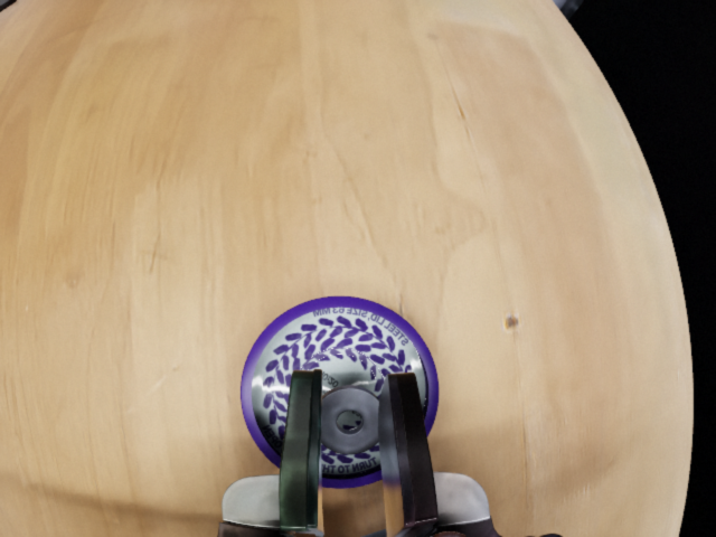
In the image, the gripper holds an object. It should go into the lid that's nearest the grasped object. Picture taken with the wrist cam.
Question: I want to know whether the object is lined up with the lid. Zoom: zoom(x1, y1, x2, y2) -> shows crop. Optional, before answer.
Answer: zoom(130, 177, 490, 537)
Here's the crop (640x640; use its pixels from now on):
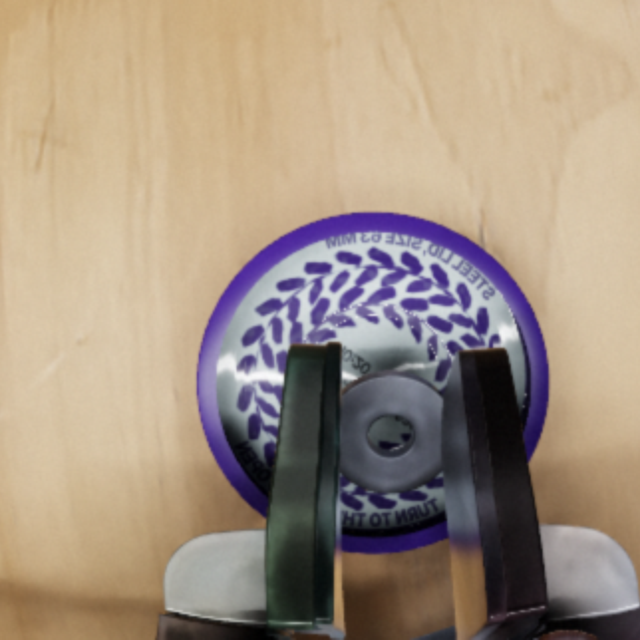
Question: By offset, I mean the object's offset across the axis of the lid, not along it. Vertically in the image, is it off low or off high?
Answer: Low
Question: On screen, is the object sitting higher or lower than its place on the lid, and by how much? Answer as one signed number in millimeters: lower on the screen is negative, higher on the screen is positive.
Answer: -4.4 mm
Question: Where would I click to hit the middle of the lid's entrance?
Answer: [376, 390]
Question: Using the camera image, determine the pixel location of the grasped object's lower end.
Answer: [389, 430]
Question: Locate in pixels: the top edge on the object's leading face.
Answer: [390, 369]
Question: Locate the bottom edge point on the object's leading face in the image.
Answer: [389, 486]
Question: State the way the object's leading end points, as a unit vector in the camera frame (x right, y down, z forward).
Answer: [-0.09, 0.07, 0.99]
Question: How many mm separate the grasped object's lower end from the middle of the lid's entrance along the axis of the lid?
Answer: Hard to tell when looking along the axis: probably 10 to 22 mm. A side view would settle it.
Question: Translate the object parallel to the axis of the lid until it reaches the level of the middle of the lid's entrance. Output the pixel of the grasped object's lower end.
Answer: [382, 413]
